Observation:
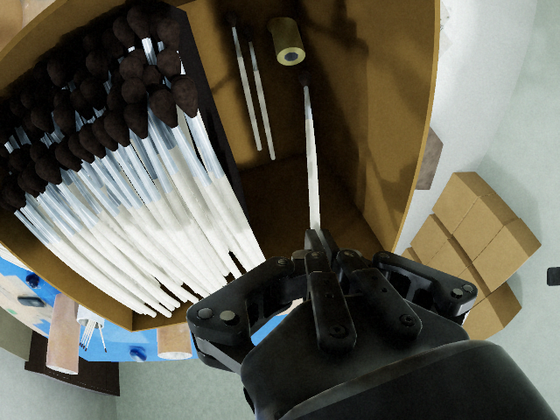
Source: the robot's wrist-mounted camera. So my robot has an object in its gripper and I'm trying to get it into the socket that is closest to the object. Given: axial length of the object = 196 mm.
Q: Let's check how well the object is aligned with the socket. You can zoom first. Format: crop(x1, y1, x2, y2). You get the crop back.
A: crop(250, 10, 350, 110)
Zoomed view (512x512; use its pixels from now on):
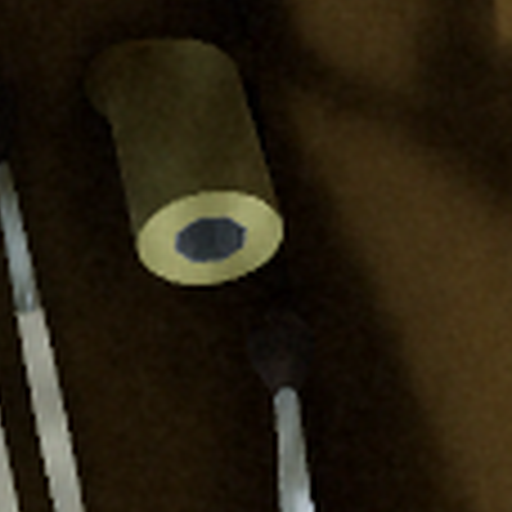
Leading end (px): (278, 320)
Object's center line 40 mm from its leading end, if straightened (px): (321, 495)
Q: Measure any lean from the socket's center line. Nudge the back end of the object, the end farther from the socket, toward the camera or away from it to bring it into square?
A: Away from it
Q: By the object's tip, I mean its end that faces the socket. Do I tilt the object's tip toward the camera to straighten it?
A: Yes.
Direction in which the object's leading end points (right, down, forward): [-0.01, -0.97, 0.22]
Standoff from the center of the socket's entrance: 23.8 mm
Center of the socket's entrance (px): (210, 239)
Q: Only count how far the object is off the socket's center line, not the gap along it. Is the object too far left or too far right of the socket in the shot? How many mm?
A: Right, 8.9 mm
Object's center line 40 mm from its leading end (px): (294, 481)
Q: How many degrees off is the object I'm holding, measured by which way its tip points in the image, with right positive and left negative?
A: 6°
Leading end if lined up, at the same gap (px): (231, 328)
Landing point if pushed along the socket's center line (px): (255, 231)
